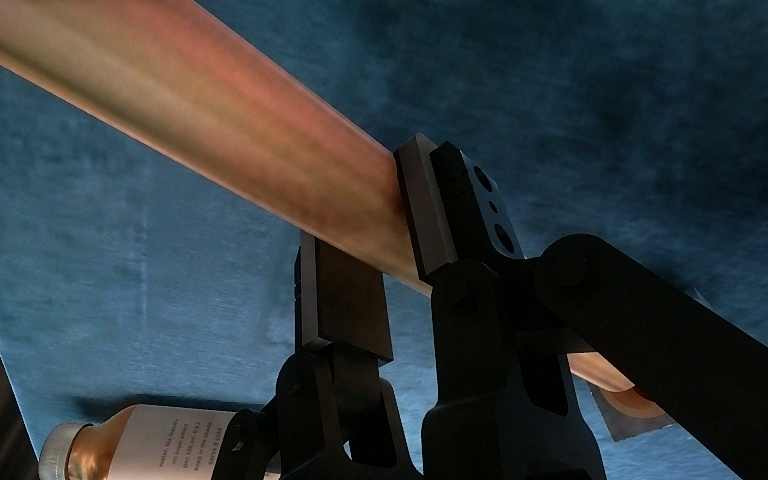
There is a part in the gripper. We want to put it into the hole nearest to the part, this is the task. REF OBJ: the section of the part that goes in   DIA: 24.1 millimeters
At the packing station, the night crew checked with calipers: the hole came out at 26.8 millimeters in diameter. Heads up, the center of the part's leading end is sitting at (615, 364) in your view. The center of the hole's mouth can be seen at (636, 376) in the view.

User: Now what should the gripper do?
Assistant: Tilt the part's back end 16 deg down in the image, pivoting on its leading end. Move the part 6.0 mm down in the image and 5.4 mm towards the camera. Then guide it straight in.
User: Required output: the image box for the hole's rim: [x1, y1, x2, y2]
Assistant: [603, 343, 672, 409]
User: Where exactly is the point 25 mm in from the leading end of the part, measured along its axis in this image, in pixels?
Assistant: (591, 348)
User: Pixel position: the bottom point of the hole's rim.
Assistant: (645, 409)
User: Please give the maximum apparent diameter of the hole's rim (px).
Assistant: 72
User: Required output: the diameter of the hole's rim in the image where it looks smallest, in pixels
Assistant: 62
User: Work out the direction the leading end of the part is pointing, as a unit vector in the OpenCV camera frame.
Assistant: [0.66, 0.40, 0.63]
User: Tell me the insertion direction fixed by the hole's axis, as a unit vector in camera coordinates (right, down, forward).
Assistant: [0.67, 0.14, 0.73]
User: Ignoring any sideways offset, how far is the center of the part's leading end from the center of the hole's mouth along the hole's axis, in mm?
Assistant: 5.0 mm
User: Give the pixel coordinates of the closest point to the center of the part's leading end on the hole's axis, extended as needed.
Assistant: (632, 377)
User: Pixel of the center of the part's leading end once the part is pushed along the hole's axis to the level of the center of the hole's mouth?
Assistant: (619, 363)
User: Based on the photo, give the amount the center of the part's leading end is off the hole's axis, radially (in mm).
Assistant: 8.1
